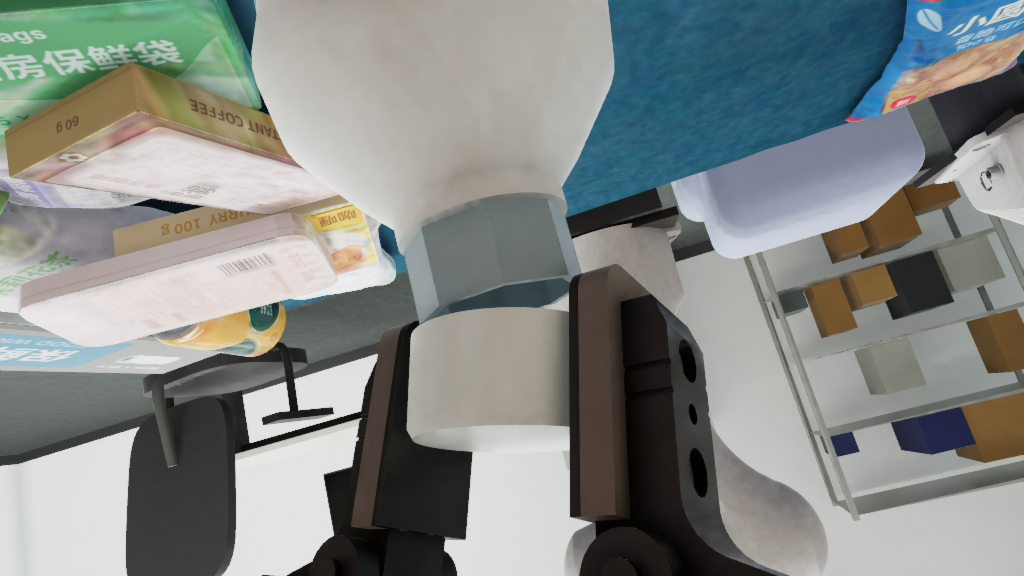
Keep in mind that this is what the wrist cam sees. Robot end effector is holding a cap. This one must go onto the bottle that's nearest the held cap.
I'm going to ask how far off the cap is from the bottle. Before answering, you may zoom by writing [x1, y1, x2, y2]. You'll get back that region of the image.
[360, 190, 670, 500]
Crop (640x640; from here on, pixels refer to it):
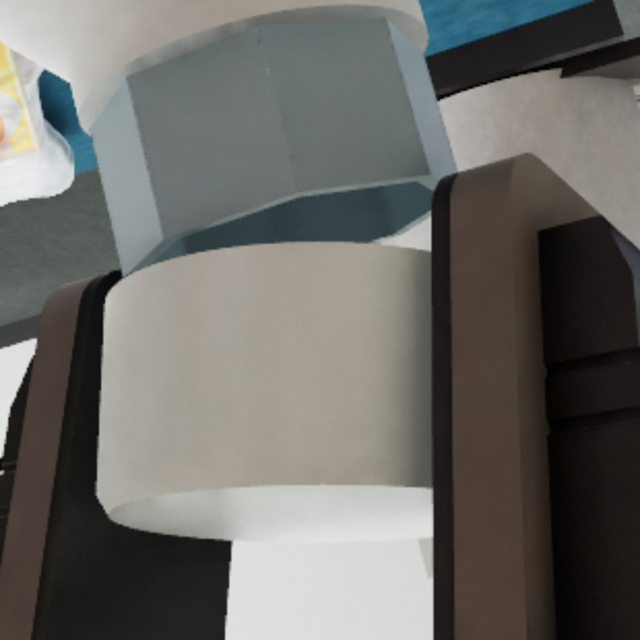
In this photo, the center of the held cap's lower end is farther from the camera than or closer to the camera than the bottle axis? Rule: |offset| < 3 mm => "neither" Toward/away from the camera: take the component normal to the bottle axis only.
neither
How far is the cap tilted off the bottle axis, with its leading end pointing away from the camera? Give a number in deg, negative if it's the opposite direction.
9
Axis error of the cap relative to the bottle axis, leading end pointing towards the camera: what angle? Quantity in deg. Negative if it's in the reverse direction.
-9
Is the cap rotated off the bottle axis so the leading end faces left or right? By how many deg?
right, 14°
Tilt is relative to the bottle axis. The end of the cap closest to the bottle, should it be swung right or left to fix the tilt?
It should be swung left.
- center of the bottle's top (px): (295, 236)
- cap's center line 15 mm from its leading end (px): (316, 487)
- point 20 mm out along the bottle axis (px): (354, 463)
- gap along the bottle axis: 7 mm
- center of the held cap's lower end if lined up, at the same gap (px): (314, 310)
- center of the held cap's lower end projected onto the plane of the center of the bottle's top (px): (296, 238)
